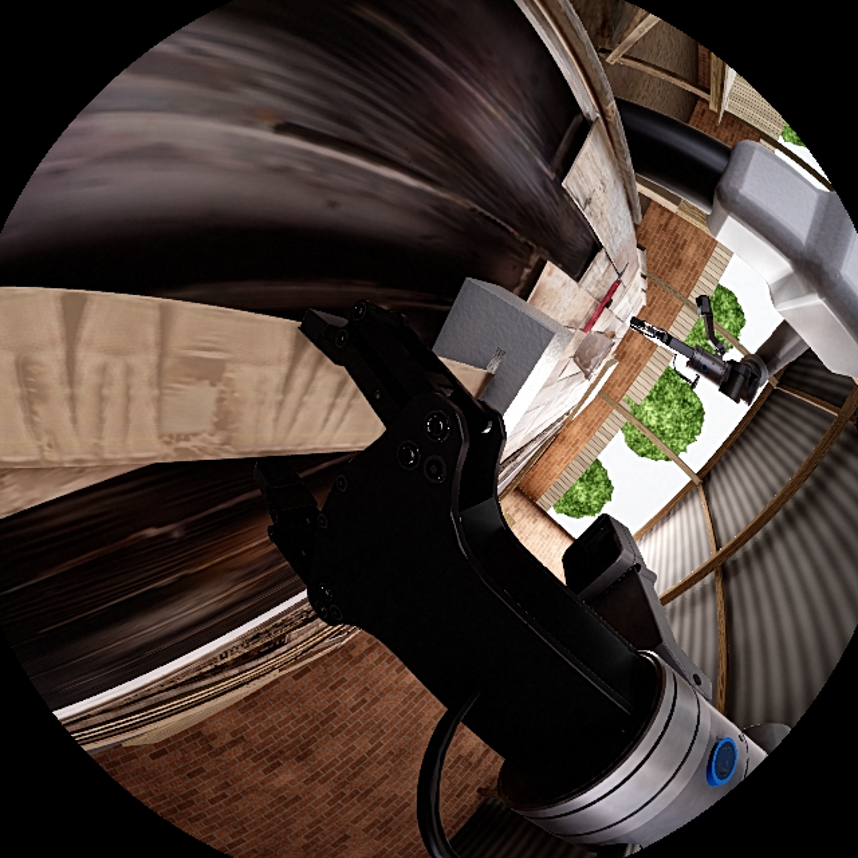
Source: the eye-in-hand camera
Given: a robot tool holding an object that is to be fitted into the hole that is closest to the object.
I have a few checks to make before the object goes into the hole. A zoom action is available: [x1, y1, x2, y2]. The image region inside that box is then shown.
[150, 250, 620, 720]
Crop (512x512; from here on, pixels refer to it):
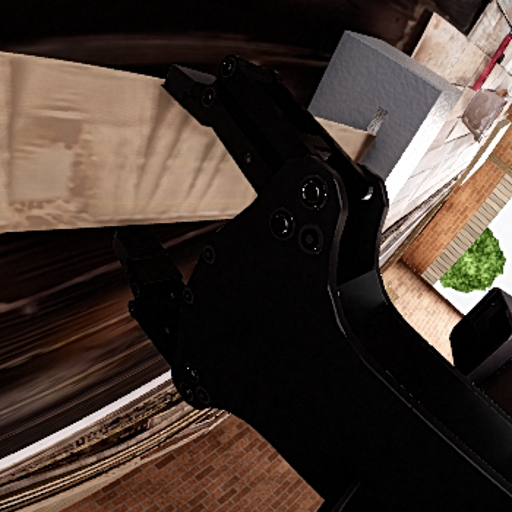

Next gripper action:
Swing the object's tail end 13° down in the image and 4° away from the camera, pivoting on its leading end. Turn it 3° clockwise, as seen from its tail end. Move the object 13.7 mm up in the image and 6.9 mm towards the camera. Then push it straight in.
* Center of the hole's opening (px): [360, 150]
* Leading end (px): [351, 174]
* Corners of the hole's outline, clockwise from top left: [379, 106], [388, 112], [342, 189], [335, 183]
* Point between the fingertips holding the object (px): [151, 162]
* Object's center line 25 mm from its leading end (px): [331, 172]
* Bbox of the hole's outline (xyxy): [335, 106, 388, 189]
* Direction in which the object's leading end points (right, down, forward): [0.61, -0.01, 0.79]
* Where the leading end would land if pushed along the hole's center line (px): [358, 171]
